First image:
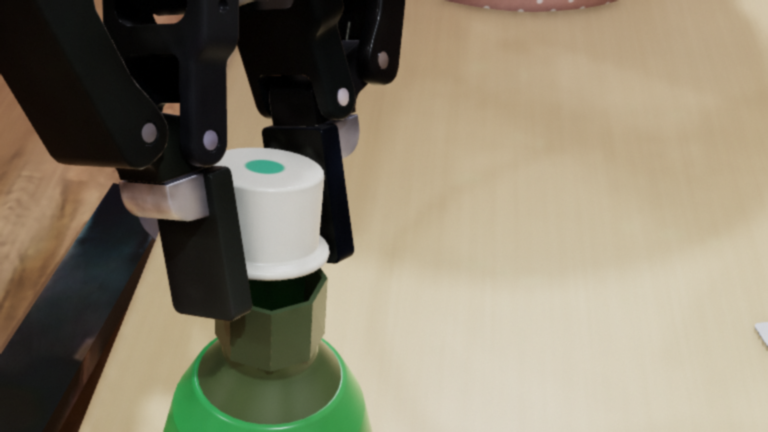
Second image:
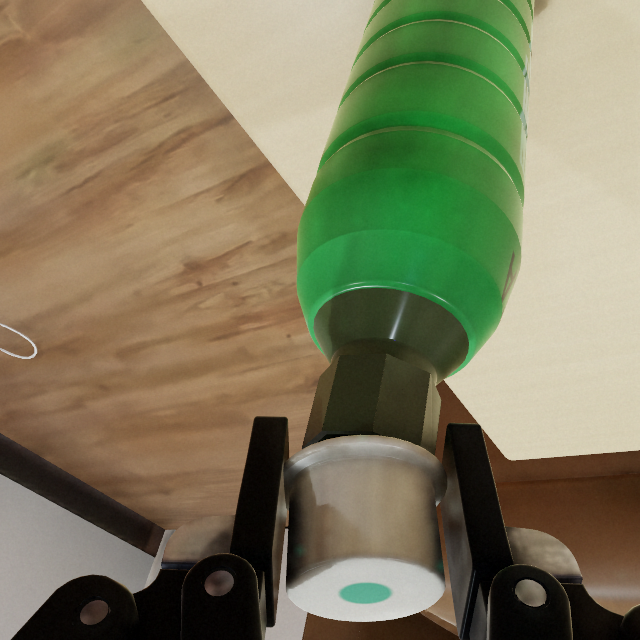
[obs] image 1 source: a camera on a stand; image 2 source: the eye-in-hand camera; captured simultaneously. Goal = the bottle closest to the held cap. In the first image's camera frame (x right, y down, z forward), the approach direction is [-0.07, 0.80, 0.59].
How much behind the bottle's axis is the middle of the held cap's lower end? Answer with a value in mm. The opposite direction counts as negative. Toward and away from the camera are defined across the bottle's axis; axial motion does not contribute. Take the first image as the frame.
2.6
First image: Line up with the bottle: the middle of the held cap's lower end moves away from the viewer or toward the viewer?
Toward
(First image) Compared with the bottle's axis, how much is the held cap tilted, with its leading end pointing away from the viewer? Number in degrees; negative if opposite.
-14
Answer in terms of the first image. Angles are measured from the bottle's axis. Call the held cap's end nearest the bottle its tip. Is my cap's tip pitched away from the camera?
No.
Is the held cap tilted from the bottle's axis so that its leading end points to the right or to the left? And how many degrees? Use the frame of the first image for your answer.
3° left
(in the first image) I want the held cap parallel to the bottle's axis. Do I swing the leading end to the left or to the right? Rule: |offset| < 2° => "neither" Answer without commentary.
Right
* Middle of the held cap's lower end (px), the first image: (259, 251)
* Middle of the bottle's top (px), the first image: (271, 277)
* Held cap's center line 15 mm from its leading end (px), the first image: (263, 197)
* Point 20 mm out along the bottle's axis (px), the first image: (272, 216)
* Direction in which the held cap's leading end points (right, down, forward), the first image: [-0.10, 0.92, 0.38]
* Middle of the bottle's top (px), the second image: (366, 461)
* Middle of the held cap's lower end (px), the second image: (361, 482)
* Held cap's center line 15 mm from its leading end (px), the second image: (364, 550)
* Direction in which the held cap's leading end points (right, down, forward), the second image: [0.00, -0.72, 0.70]
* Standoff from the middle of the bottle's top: 6.7 mm
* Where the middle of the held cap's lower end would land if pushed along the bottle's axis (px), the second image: (366, 453)
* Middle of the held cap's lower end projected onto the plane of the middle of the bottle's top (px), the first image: (259, 271)
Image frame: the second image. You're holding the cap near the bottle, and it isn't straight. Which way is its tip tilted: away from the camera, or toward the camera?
away
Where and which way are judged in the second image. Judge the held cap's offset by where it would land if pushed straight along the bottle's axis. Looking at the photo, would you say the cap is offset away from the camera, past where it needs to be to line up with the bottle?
No
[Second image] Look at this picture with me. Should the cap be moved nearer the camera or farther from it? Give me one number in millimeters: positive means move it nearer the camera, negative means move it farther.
-4.1 mm
